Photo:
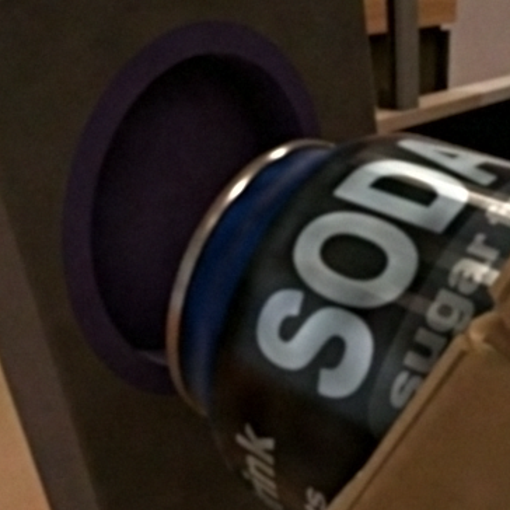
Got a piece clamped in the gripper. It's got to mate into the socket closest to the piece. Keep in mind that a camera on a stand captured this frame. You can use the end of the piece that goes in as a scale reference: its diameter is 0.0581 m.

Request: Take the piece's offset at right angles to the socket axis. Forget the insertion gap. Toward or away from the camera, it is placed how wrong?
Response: Too far away from the camera
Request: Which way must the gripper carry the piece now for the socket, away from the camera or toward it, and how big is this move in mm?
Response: Toward the camera, 7 mm.
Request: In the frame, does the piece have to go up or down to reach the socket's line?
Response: It has to go up in the frame.
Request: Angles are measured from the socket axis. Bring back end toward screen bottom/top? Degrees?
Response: Toward screen top, 8.9°
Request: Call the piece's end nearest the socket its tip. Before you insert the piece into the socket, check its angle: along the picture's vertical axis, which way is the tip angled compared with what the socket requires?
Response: Up
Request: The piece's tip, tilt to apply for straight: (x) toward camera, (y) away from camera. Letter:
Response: y
